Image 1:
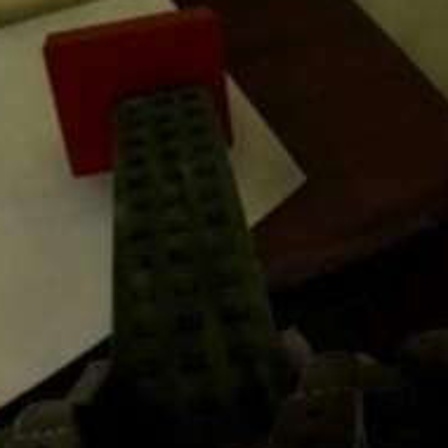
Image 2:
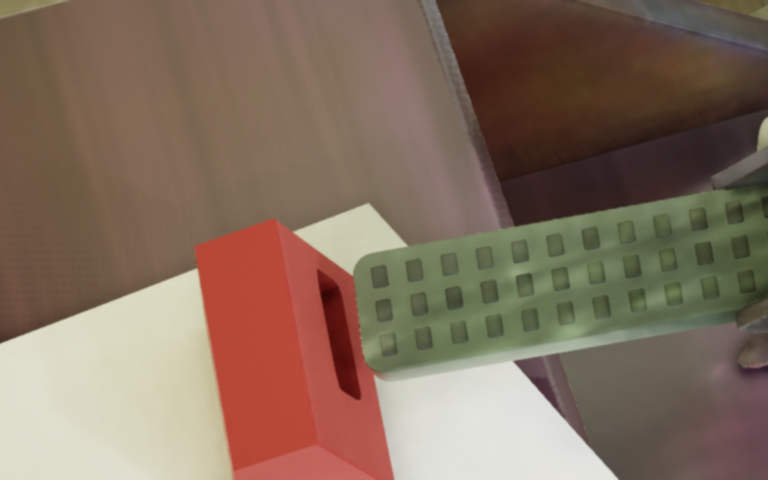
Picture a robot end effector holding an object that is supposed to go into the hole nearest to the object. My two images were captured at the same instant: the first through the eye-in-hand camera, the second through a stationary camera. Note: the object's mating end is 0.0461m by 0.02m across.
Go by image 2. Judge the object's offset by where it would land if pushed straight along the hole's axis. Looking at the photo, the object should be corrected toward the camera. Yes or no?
No
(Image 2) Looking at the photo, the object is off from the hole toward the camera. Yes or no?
Yes
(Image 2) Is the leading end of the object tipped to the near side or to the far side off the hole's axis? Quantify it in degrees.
Near side, 9°
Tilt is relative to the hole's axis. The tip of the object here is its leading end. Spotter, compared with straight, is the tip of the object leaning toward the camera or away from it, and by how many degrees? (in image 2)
Toward the camera, 9°
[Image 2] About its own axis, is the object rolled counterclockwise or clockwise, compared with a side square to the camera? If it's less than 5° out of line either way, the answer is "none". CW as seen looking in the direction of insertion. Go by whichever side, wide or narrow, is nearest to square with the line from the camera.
Clockwise
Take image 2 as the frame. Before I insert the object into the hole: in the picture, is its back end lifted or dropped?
Dropped
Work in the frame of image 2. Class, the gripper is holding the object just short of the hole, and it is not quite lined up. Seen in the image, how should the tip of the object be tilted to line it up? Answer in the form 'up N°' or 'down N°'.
down 9°
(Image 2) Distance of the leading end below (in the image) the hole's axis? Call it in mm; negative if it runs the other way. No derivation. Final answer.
-2.1
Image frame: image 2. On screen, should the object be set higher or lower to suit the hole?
lower
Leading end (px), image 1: x=164, y=106
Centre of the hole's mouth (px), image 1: x=164, y=109
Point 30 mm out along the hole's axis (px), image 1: x=172, y=133
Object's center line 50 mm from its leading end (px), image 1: x=172, y=173
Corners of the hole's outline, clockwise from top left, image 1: x=113, y=97, x=208, y=80, x=213, y=120, x=121, y=138
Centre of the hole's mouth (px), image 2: x=339, y=335
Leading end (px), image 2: x=361, y=321
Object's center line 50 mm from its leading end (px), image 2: x=495, y=298
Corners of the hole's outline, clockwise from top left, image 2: x=315, y=266, x=339, y=284, x=363, y=403, x=338, y=388
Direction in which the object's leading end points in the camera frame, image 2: [-0.97, 0.17, 0.15]
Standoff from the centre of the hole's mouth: 12.0 mm
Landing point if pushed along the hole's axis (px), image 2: x=332, y=331
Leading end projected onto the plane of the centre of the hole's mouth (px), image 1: x=161, y=97
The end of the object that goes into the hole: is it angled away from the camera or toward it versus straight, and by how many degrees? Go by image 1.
Toward the camera, 11°
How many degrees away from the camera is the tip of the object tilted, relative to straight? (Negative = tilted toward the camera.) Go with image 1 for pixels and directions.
-11°
